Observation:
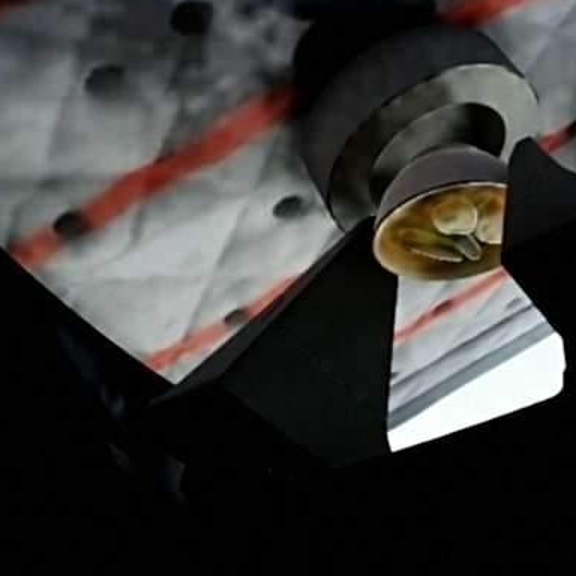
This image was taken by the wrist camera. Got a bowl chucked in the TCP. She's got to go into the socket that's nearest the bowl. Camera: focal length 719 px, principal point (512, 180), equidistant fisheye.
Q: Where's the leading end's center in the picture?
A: (445, 170)

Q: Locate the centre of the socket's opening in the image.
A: (439, 163)

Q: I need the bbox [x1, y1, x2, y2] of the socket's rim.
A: [368, 102, 505, 217]

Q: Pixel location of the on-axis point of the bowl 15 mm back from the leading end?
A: (456, 218)

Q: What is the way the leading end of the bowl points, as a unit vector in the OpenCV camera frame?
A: [-0.22, -0.79, 0.58]

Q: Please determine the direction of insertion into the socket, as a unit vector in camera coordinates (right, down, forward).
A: [-0.52, -0.68, 0.51]

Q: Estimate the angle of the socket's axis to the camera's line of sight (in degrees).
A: 55

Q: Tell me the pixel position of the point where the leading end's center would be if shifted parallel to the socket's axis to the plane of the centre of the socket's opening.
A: (437, 158)

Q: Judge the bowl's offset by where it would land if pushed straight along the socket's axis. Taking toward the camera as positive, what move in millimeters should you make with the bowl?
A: -2.4 mm

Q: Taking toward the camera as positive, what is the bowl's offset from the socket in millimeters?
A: 2.4 mm

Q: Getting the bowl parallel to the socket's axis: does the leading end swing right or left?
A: Left

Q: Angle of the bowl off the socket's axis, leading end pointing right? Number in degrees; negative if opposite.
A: 18

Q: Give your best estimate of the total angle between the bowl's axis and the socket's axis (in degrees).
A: 18
